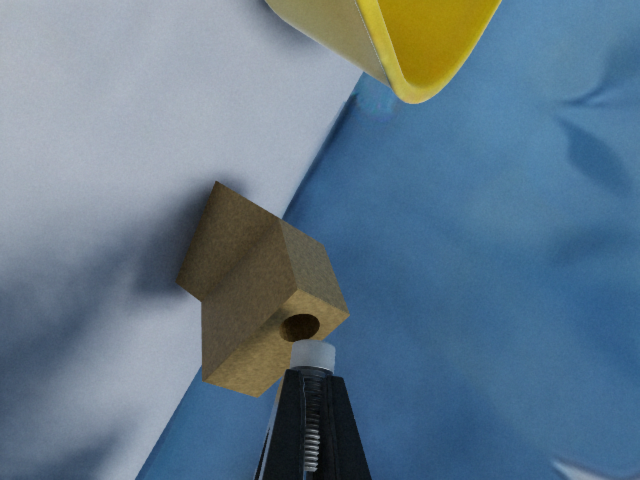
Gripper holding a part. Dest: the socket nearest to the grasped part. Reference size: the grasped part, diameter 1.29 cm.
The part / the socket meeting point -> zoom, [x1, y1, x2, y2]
[200, 240, 420, 460]
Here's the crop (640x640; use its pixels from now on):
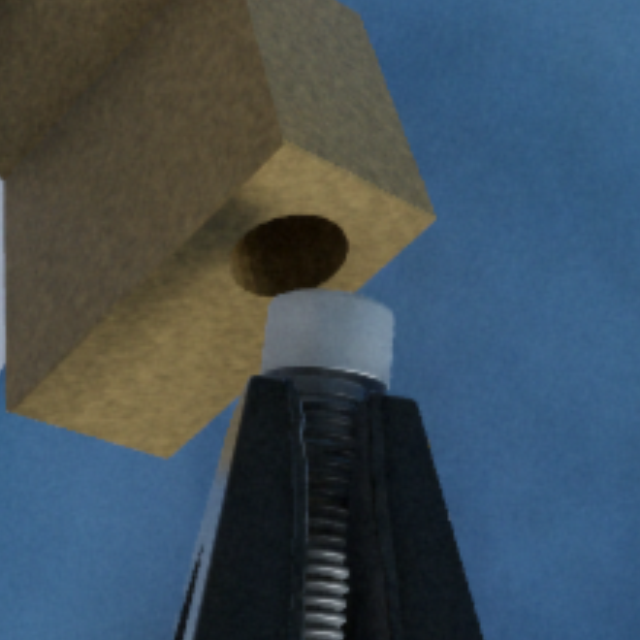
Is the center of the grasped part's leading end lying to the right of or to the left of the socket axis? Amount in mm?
Right, 3.2 mm
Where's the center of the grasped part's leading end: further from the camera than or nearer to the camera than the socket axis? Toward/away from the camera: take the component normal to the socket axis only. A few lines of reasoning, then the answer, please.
Leading end at [332, 306], socket at [289, 256]
Gap along the axis ≈ 13.3 mm
Pushed straight in, it lands at [306, 212]
Its miss has a component of 38.5 px nearer to the camera
Scale that way ≈ 5.89 px/mm
Offset = 38.5 / 5.89 = 6.5 mm
=> Nearer
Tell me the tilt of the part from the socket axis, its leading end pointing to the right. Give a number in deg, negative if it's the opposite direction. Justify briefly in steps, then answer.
Leading end at [332, 306]
20 mm back along its center line: [311, 513]
If it were straight, that would be at [378, 480]
The difference has a component of 74.4 px to the left
At about 10.86 px/mm, that's 74.4 / 10.86 = 6.9 mm
Its rear end leans asin(6.9 / 20) = 20° that way, so its leading end points to the right
=> 20
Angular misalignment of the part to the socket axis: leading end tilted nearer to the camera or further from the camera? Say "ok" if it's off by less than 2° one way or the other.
Nearer
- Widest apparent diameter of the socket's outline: 123 px
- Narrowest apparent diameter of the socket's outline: 80 px
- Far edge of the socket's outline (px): [299, 294]
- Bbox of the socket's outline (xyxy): [228, 214, 348, 297]
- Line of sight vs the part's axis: 74°
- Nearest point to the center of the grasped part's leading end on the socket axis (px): [312, 351]
